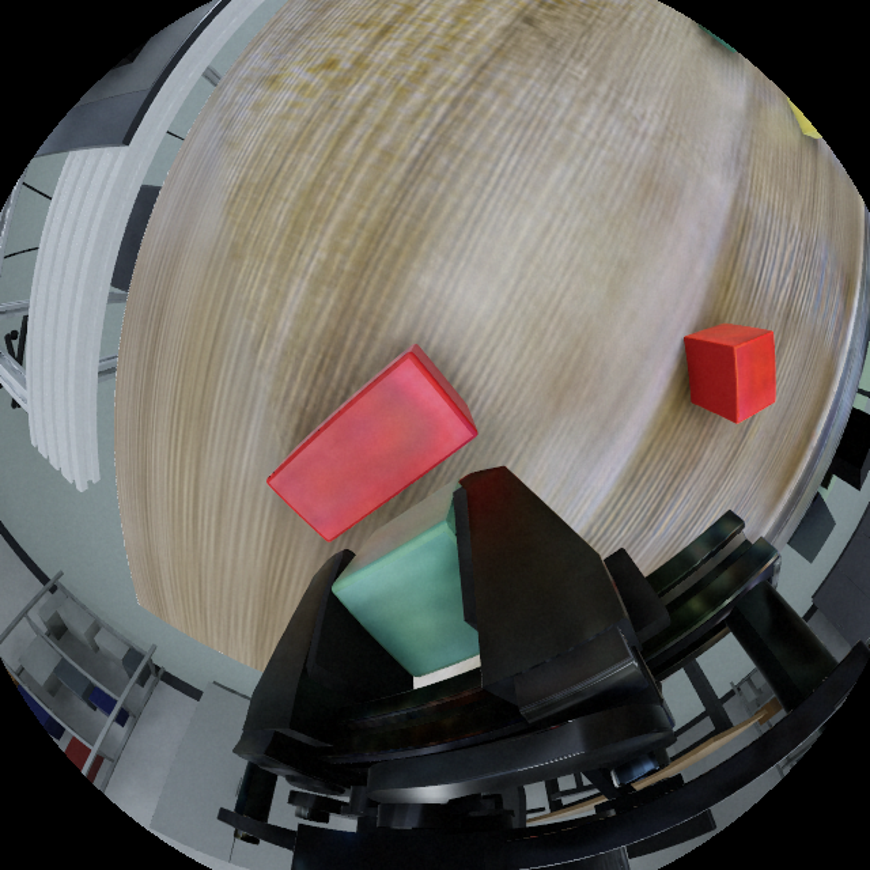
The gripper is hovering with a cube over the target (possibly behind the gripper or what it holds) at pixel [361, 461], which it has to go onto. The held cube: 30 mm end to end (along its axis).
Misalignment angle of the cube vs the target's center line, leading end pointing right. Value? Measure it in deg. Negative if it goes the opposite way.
11
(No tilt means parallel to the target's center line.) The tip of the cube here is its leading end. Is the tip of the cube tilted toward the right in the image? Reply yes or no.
yes
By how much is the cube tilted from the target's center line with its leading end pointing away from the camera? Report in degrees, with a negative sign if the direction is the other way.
11
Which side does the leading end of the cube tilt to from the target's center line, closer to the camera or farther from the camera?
farther
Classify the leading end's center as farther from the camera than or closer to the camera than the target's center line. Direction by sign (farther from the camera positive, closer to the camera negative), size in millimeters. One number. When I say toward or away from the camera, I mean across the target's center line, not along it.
15
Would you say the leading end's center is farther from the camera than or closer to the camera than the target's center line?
farther
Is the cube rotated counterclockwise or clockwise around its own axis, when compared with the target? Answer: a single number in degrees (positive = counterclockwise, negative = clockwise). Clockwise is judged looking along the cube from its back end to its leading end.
-2
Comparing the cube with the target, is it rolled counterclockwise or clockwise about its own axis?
clockwise
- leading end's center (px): (446, 546)
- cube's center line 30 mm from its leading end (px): (428, 614)
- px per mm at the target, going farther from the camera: 3.2
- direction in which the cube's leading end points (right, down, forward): [0.14, -0.13, 0.98]
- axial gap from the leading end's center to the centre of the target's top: 13 mm
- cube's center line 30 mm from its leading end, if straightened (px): (452, 637)
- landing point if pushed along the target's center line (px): (444, 519)
